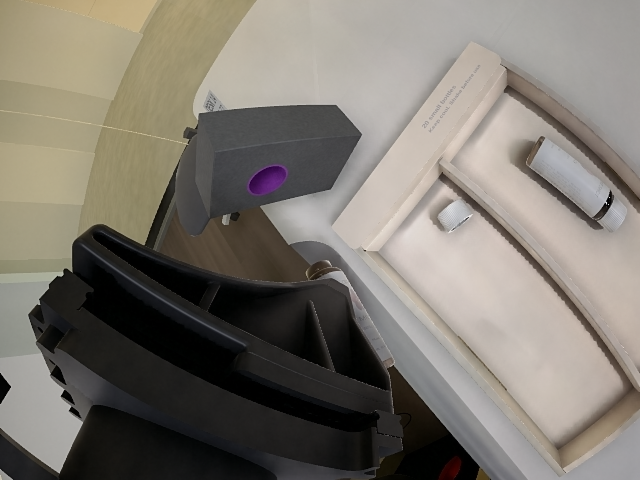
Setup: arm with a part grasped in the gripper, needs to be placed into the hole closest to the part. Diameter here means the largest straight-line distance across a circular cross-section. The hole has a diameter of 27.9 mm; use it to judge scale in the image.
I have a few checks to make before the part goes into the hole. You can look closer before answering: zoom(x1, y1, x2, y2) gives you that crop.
zoom(190, 140, 370, 320)
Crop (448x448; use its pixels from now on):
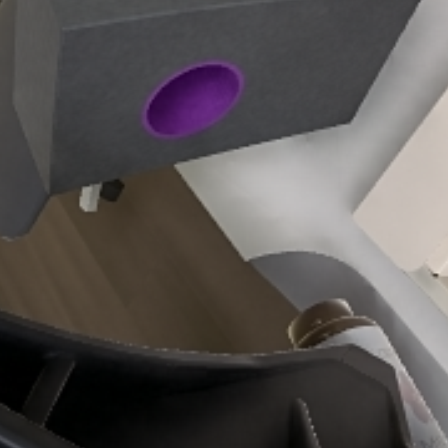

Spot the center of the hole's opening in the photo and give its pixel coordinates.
[193, 101]

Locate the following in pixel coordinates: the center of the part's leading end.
[318, 320]

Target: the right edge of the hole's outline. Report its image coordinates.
[237, 76]

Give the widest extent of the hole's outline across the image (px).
100 px

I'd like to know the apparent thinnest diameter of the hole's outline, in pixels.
56 px

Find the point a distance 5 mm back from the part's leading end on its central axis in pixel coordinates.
[327, 336]

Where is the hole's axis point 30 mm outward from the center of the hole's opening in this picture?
[240, 184]

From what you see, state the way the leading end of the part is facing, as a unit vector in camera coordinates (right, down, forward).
[-0.43, -0.74, 0.51]

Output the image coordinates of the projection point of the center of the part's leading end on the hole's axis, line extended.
[317, 320]

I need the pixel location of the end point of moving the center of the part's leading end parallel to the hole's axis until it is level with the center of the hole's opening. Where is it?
[194, 100]

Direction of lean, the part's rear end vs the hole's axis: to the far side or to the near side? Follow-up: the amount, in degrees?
near side, 11.7 degrees

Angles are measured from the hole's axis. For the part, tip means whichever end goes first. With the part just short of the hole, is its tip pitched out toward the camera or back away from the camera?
Back away from the camera
